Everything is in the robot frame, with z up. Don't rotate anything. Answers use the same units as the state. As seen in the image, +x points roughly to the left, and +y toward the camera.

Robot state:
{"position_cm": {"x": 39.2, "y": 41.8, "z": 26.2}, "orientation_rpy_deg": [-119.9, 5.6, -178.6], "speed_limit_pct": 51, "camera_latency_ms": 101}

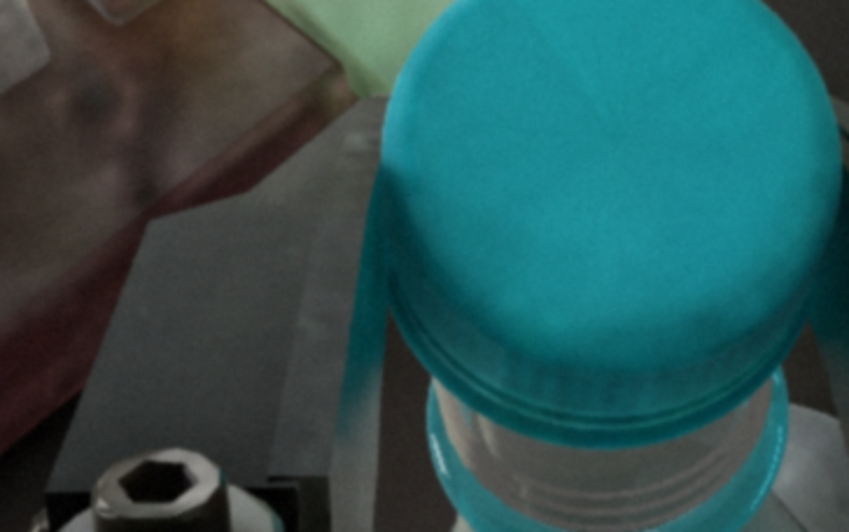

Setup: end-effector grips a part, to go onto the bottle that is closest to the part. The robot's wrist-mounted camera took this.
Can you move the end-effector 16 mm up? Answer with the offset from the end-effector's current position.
{"x": 0.0, "y": 0.0, "z": 1.6}
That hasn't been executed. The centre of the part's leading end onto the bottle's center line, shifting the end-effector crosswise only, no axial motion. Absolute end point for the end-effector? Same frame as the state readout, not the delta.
{"x": 39.2, "y": 42.1, "z": 26.2}
